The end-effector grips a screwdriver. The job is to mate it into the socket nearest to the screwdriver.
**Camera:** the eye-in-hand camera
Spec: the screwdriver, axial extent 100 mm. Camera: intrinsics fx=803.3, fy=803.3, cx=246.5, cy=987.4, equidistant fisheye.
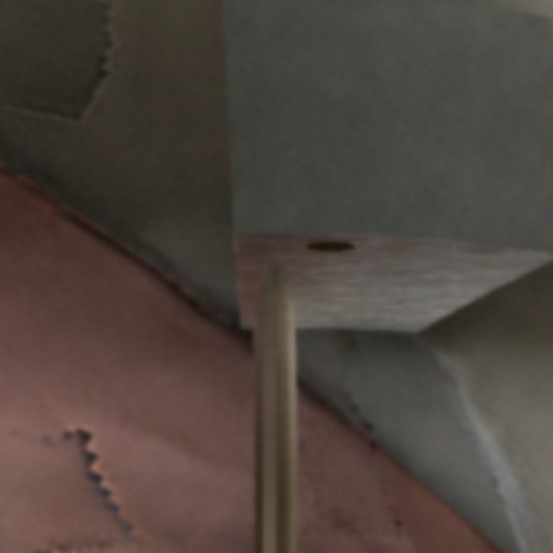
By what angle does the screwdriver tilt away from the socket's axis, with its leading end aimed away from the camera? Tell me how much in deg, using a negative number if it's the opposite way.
11
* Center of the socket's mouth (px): [330, 246]
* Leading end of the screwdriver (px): [272, 263]
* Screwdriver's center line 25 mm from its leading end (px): [276, 495]
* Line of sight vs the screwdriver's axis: 66°
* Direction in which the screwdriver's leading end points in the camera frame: [-0.01, -0.88, -0.47]
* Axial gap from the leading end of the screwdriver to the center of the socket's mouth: 1.8 mm
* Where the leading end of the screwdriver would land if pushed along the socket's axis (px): [272, 247]
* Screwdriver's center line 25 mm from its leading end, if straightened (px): [280, 496]
